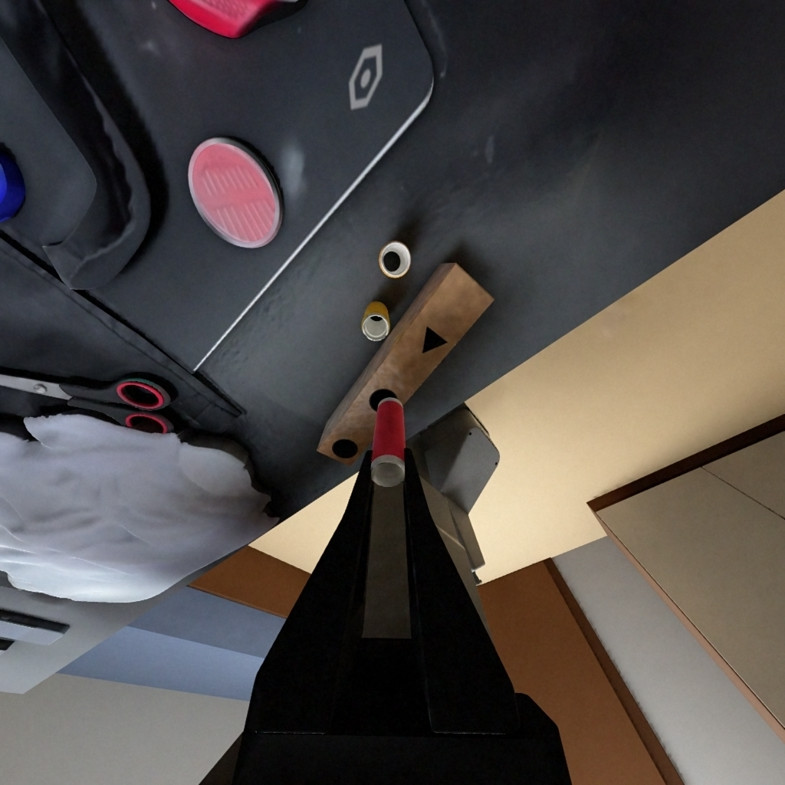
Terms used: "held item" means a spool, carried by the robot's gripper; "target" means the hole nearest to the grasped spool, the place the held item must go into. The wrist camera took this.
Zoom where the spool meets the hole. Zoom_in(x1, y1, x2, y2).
zoom_in(300, 330, 450, 480)
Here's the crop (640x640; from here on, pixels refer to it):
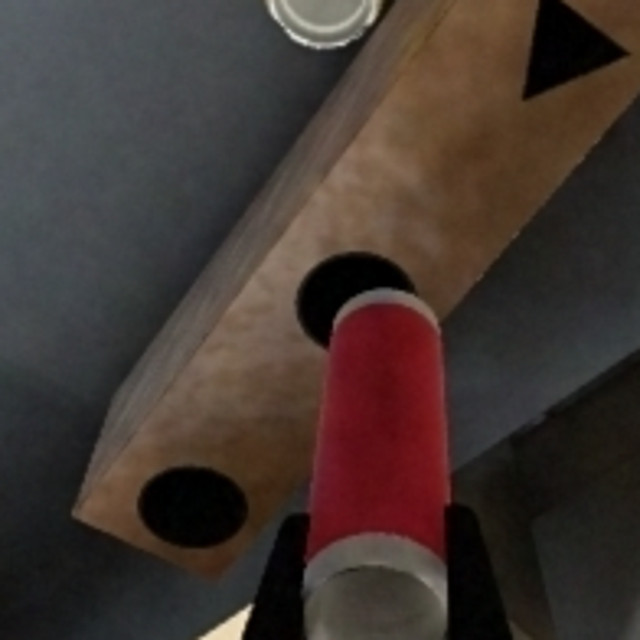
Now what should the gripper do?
Swing the spool's tail end 3.2° right, pivoting on its leading end. Shift the spool 4.9 mm left and 12.8 mm away from the camera. Then guide it straight in.
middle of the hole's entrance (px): (356, 305)
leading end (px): (386, 333)
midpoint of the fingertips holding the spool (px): (379, 524)
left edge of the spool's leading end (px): (332, 334)
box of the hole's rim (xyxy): [301, 256, 412, 352]
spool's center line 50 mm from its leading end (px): (377, 568)
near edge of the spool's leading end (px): (384, 286)
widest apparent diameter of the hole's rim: 111 px
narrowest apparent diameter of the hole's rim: 95 px
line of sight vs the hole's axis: 30.8°
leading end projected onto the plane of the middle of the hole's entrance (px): (380, 245)
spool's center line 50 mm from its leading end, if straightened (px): (402, 569)
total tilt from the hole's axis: 3.2°
